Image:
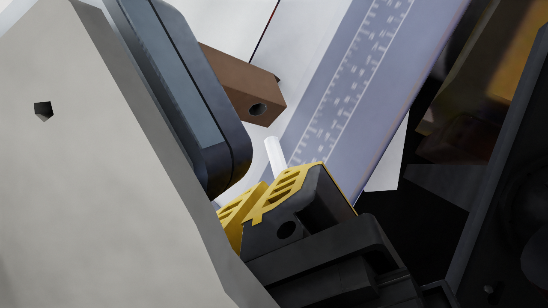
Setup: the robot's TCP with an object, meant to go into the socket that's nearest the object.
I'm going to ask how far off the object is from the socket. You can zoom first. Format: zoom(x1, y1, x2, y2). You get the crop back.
zoom(190, 80, 330, 220)
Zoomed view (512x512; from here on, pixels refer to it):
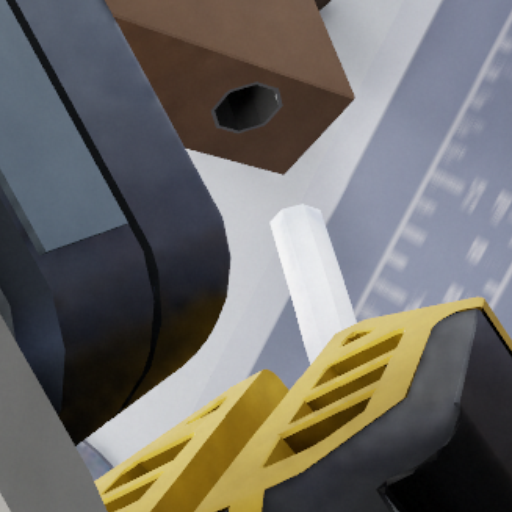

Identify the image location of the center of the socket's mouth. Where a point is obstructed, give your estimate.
[247, 108]

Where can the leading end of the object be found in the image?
[296, 222]

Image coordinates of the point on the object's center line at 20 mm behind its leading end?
[324, 326]

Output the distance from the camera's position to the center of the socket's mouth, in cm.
19.1 cm

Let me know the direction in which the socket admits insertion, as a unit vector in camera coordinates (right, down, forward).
[-0.28, -0.80, 0.52]

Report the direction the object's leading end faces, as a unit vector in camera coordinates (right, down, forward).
[-0.20, -0.78, 0.60]

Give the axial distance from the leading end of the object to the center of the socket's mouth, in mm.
29.1 mm

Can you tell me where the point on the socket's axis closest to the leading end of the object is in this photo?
[294, 242]

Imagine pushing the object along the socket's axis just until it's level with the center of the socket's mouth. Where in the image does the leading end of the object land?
[248, 86]

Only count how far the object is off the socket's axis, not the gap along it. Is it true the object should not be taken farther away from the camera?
No

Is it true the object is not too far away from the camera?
Yes

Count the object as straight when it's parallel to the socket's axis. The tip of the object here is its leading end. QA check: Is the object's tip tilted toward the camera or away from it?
The tip is tilted 5° away from the camera.

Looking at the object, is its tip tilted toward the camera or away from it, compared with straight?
away

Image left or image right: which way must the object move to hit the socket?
Image left
